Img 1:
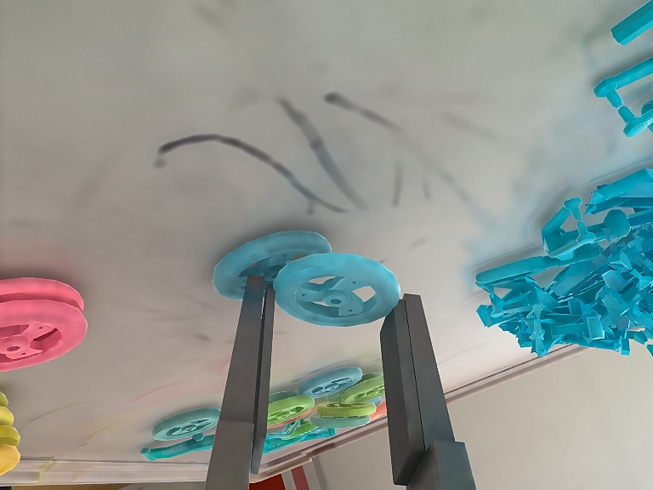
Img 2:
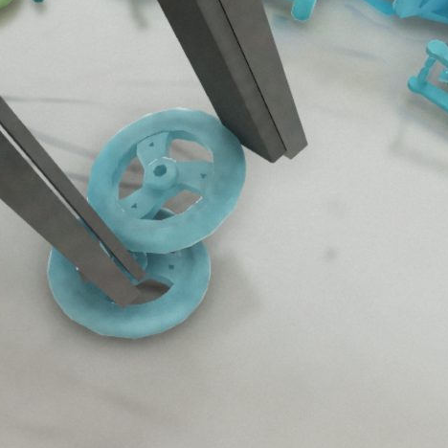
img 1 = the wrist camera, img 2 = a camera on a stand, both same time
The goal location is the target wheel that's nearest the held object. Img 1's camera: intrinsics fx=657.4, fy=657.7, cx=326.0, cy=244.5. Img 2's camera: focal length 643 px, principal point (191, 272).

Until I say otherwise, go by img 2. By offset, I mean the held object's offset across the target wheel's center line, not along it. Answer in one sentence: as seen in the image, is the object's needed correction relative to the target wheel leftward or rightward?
Its needed correction is leftward.
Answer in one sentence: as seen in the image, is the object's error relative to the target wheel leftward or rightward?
Its error is rightward.
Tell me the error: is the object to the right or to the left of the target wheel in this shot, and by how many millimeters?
To the right, 7 millimeters
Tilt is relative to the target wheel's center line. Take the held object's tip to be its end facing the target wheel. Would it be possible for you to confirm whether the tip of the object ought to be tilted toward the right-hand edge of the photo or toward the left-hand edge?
It ought to be tilted toward the left-hand edge.
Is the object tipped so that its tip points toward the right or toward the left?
Its tip points toward the right.
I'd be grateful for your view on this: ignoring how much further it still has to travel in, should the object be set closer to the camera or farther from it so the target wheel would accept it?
closer
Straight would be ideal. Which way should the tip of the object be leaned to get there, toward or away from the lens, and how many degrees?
Toward the lens, 9°
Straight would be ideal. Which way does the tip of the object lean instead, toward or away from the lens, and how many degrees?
Away from the lens, 9°
